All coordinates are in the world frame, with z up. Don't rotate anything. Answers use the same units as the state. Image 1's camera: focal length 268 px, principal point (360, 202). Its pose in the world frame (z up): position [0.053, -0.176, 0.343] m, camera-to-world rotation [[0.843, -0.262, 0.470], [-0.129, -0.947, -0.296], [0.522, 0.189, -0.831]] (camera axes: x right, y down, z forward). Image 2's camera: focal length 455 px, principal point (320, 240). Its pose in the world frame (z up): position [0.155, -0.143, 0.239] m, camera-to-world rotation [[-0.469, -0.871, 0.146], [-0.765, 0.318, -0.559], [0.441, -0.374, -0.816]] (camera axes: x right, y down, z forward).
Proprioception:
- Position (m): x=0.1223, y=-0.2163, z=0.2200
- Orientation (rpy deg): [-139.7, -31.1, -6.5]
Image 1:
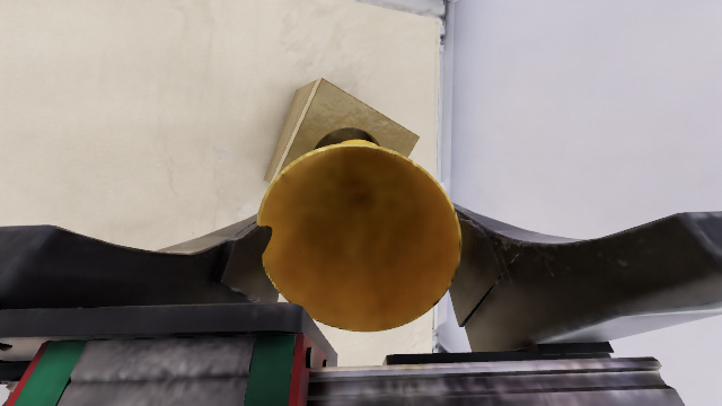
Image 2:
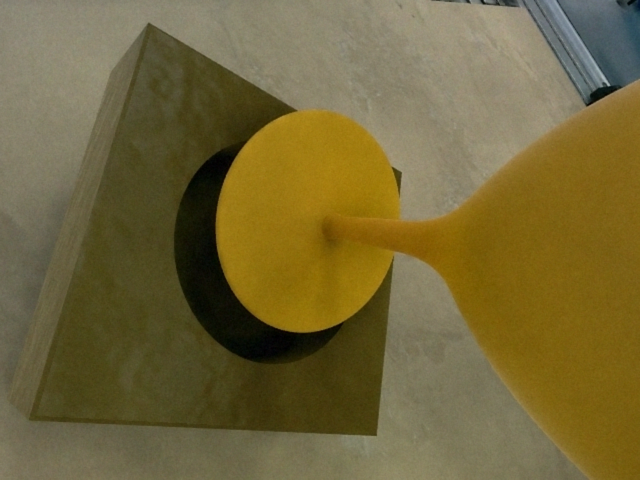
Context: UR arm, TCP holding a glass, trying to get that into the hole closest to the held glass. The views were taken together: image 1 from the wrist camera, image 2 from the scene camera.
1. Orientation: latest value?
[-139.7, -31.1, -6.5]
